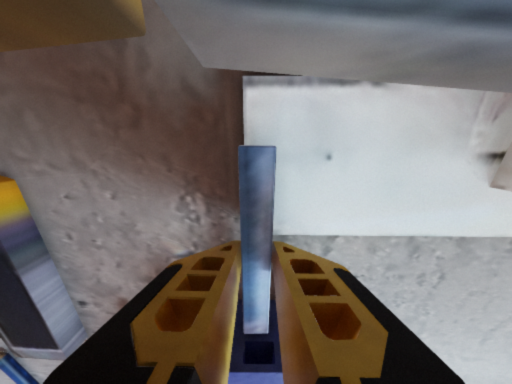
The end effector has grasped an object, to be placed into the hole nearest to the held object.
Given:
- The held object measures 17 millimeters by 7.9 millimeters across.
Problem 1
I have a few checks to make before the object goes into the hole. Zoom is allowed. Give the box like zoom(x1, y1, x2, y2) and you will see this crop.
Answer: zoom(190, 234, 340, 384)
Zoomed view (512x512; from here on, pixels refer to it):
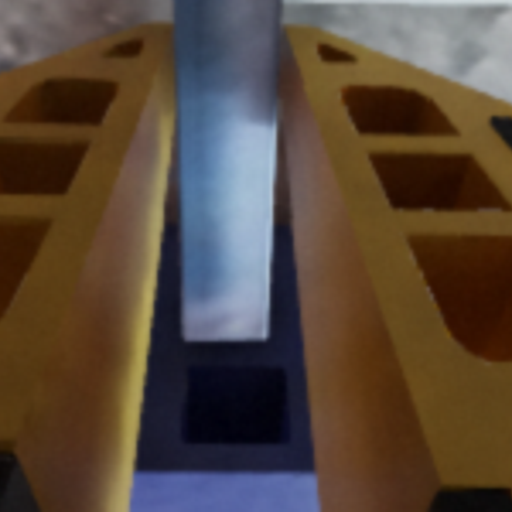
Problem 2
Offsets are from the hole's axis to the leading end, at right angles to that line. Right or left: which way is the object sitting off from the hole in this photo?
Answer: left
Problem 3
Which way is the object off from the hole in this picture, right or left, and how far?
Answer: Left, 2 mm
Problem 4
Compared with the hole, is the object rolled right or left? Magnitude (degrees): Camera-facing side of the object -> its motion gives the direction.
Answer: right, 1°
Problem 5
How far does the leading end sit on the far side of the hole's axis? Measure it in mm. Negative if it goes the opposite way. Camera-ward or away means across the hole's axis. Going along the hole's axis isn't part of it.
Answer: 8
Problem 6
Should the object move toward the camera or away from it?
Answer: toward
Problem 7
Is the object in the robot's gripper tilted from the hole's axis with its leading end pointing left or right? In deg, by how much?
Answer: 0°
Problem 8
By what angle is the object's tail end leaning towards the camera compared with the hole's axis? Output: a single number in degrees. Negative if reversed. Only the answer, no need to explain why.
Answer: 0
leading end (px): (224, 319)
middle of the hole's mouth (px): (235, 403)
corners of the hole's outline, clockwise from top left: (185, 366), (285, 367), (291, 444), (180, 443)
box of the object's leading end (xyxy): [182, 297, 268, 343]
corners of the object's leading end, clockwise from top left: (184, 298), (264, 297), (268, 341), (182, 343)
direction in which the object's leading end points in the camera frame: [0.00, 0.95, 0.31]
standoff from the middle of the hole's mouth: 11 mm
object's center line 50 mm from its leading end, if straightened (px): (224, 127)
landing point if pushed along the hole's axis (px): (225, 354)
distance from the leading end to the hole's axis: 8 mm
